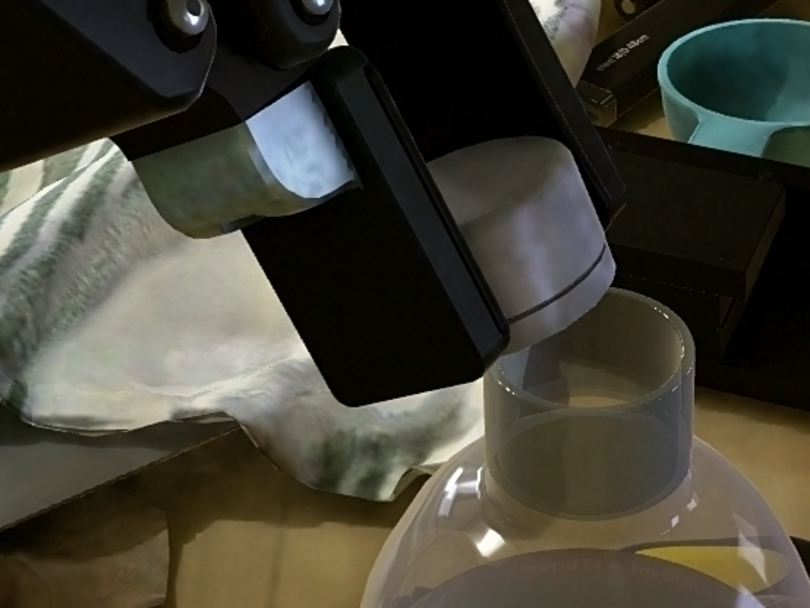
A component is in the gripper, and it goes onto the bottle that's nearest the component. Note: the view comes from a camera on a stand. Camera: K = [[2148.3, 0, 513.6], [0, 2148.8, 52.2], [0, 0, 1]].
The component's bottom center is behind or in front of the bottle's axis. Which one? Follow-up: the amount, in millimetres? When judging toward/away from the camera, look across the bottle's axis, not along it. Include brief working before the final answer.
Bottom at (506, 305), bottle at (589, 346)
Gap along the axis ≈ 14.6 mm
Pushed straight on, it lands at (508, 409)
Its miss has a component of 63.2 px toward the viewer
Scale that way ≈ 5.23 px/mm
Offset = 63.2 / 5.23 = 12.1 mm
Final answer: 12.1 mm in front

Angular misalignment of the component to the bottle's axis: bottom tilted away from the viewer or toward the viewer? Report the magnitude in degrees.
11 degrees toward

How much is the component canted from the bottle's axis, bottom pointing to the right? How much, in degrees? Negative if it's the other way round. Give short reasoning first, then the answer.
Bottom at (506, 305)
10 mm back along its center line: (475, 227)
If it were straight, that would be at (505, 231)
The difference has a component of 30.2 px to the left
At about 9.07 px/mm, that's 30.2 / 9.07 = 3.3 mm
Its back end leans asin(3.3 / 10) = 19° that way, so its bottom points to the right
Final answer: 19

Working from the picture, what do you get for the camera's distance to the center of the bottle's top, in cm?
26.1 cm
